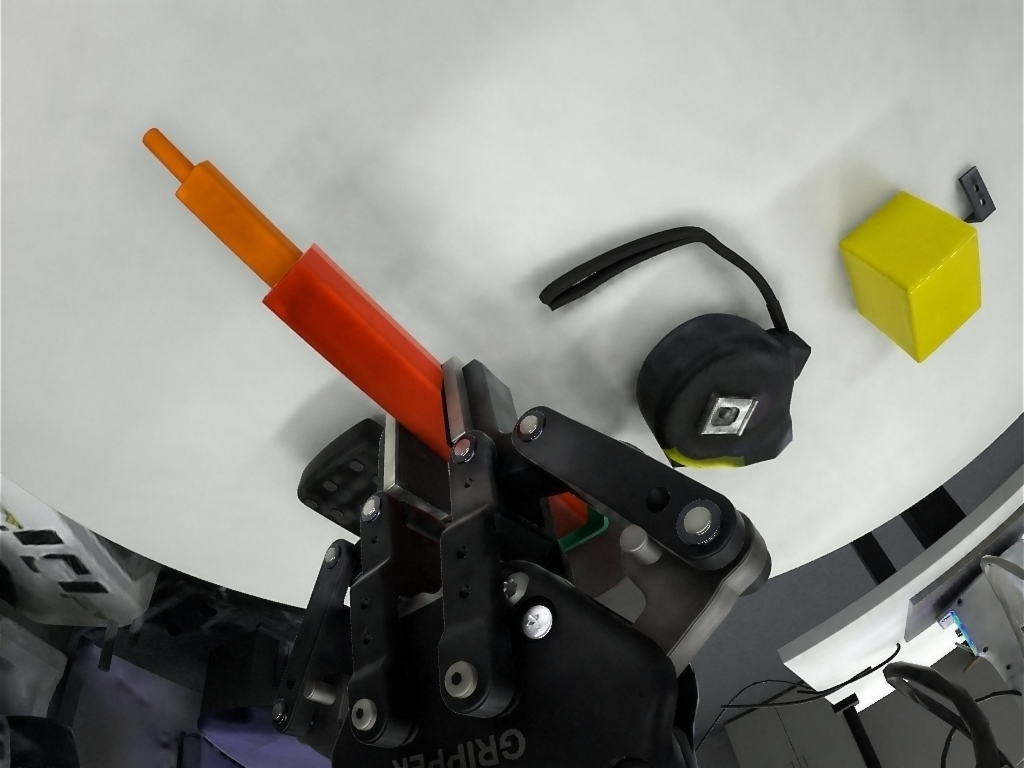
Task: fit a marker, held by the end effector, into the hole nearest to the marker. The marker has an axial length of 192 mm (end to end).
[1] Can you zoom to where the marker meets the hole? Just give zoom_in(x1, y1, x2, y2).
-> zoom_in(520, 440, 650, 570)
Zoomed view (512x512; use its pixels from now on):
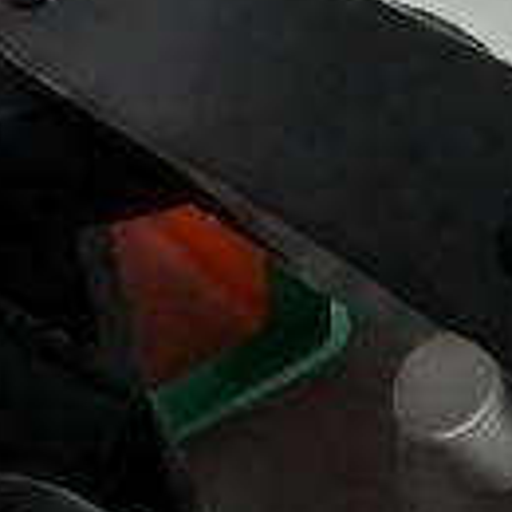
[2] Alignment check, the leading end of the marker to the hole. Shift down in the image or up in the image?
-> up
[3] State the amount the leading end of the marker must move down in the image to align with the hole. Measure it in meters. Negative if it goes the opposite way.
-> -0.0021
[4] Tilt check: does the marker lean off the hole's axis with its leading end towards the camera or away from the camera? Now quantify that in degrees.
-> 3.7 deg towards
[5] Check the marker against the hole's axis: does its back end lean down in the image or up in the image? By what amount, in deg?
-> 1.2 deg up
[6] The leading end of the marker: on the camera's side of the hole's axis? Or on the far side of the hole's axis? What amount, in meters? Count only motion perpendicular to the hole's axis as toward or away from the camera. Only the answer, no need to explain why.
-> 0.0022 m to the far side
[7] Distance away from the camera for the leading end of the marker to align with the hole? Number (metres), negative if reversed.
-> -0.0022
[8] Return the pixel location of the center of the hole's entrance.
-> (219, 307)
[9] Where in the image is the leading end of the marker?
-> (180, 304)
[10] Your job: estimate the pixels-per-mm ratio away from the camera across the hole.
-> 7.4
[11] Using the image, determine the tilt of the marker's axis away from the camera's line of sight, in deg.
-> 46.8
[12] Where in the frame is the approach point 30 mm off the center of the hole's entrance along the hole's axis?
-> (43, 166)
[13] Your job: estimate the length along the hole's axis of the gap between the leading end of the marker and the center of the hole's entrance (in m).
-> 0.0025
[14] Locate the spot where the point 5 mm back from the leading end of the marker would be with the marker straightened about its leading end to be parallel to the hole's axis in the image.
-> (153, 282)
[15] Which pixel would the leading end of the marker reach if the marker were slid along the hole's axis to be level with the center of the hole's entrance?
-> (193, 314)
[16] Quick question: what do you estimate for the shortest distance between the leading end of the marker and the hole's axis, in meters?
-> 0.0030
